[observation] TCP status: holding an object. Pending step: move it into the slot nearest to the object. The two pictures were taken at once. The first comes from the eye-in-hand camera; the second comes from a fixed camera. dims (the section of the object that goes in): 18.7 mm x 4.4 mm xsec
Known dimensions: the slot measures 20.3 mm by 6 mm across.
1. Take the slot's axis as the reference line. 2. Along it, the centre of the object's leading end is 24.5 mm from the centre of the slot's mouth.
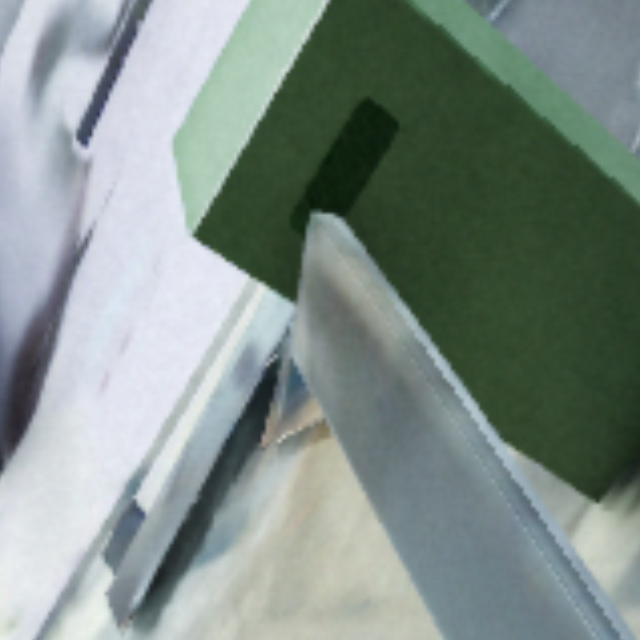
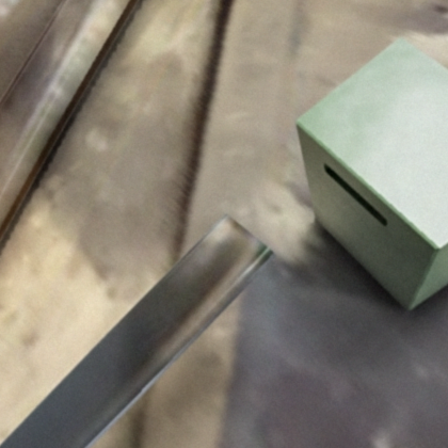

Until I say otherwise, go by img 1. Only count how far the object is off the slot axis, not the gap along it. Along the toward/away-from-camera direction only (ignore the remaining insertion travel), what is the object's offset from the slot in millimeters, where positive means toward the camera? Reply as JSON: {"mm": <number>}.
{"mm": -2}
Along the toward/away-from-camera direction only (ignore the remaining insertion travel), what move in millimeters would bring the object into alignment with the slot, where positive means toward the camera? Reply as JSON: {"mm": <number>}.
{"mm": 2}
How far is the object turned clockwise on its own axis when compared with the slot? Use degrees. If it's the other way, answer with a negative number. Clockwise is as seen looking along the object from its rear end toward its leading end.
-20
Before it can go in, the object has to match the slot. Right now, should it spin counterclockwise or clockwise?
clockwise
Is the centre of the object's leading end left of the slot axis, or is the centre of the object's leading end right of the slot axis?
Left
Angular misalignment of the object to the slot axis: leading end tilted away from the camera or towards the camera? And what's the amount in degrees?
3° away
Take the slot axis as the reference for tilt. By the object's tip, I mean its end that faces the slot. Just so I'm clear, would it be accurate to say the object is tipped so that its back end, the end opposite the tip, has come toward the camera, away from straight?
Yes
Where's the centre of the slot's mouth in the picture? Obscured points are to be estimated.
(343, 175)
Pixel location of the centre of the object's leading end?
(316, 289)
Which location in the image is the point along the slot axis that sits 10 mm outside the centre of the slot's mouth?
(354, 209)
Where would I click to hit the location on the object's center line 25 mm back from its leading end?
(371, 379)
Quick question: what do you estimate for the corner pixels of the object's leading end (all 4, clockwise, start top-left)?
(310, 208), (346, 218), (322, 364), (288, 357)
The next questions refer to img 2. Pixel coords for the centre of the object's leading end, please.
(250, 233)
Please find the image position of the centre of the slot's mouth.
(354, 194)
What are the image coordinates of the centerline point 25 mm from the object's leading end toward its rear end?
(180, 305)
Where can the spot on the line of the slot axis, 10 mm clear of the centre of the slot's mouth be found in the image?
(319, 220)
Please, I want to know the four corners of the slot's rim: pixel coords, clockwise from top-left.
(323, 161), (387, 220), (386, 228), (324, 171)
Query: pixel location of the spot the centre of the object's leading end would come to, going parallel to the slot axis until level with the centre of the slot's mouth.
(333, 169)
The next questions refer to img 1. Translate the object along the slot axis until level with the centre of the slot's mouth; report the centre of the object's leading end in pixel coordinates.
(292, 199)
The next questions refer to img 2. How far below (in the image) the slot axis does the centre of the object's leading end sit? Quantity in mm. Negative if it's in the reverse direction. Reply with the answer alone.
-8
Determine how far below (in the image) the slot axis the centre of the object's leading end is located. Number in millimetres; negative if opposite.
-8
